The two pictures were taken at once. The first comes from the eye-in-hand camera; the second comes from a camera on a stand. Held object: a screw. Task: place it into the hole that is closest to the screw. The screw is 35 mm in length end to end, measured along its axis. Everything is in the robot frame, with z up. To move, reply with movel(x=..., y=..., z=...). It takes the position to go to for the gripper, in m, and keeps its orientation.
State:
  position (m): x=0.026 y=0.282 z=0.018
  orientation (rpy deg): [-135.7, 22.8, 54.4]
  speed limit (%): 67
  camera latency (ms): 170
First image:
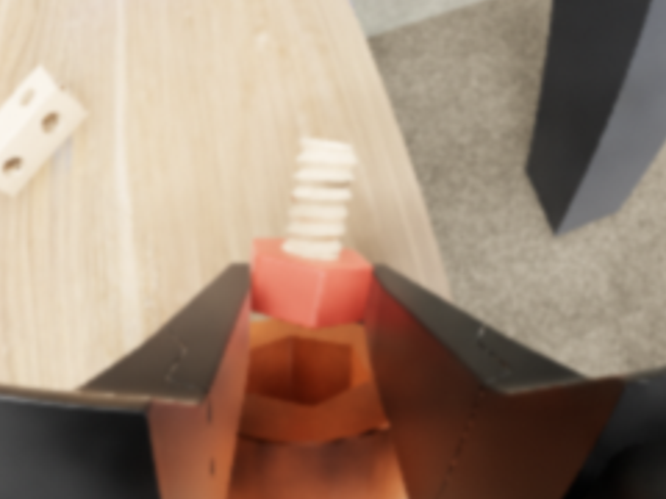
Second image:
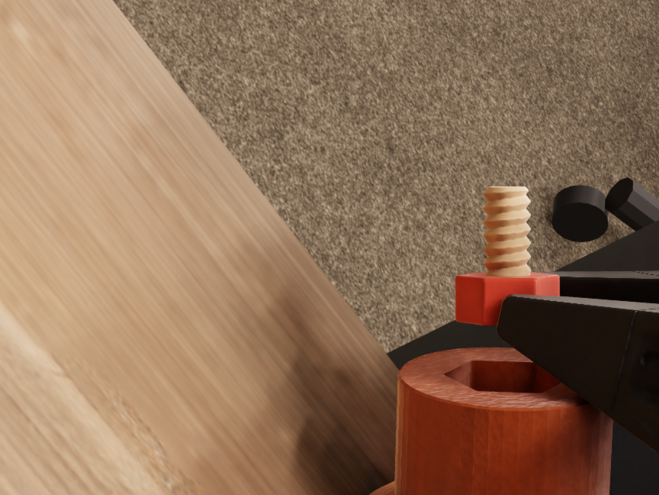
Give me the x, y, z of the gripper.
x=0.026 y=0.282 z=0.018
